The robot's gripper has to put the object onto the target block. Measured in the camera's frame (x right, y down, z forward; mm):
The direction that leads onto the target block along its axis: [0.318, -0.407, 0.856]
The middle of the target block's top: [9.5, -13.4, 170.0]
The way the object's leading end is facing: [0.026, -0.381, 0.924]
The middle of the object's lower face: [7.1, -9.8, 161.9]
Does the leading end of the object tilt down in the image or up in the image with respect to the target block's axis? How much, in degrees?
3° down

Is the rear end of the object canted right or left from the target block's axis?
Right

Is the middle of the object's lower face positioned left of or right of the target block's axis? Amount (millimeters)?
0.6 mm right
